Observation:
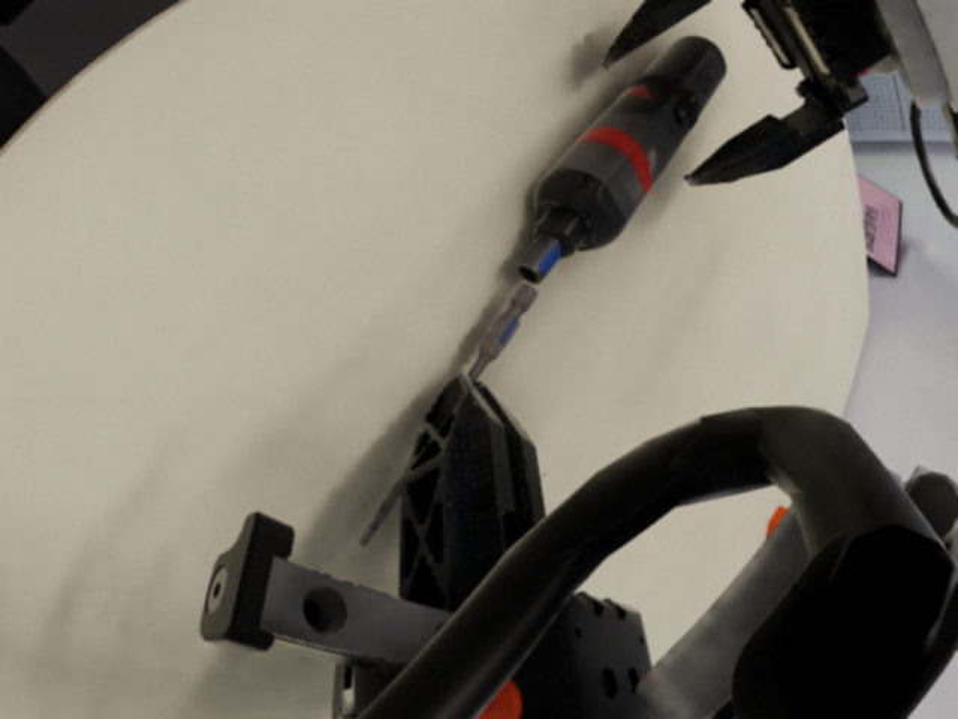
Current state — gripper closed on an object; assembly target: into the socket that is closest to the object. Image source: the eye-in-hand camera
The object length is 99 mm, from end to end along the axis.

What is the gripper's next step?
Swing the object's rear end 4 degrees left and 6 degrees to the near side, pivoting on its leading end. Shift the object 3.5 mm left and 0.7 mm to the far side. Then slide it straight in.
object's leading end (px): (530, 288)
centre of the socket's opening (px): (527, 274)
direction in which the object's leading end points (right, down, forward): [0.54, -0.83, 0.14]
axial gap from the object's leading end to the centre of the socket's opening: 3.7 mm
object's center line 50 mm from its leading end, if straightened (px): (436, 410)
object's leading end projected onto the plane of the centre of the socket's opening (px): (536, 280)
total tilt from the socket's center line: 7 degrees
